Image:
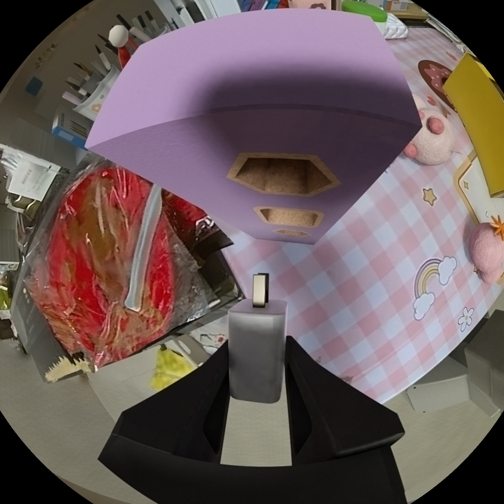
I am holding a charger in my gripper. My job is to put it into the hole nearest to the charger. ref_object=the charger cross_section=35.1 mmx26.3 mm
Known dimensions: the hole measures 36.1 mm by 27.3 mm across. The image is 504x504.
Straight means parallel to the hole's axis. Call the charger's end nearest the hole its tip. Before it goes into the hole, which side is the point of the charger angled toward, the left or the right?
It's angled toward the left.

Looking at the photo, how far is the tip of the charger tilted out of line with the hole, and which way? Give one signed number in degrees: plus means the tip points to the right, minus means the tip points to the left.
-6°

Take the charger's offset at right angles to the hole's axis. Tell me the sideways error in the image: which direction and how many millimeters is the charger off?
Left, 11.3 mm

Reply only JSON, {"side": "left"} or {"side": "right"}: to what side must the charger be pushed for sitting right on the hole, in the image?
{"side": "right"}
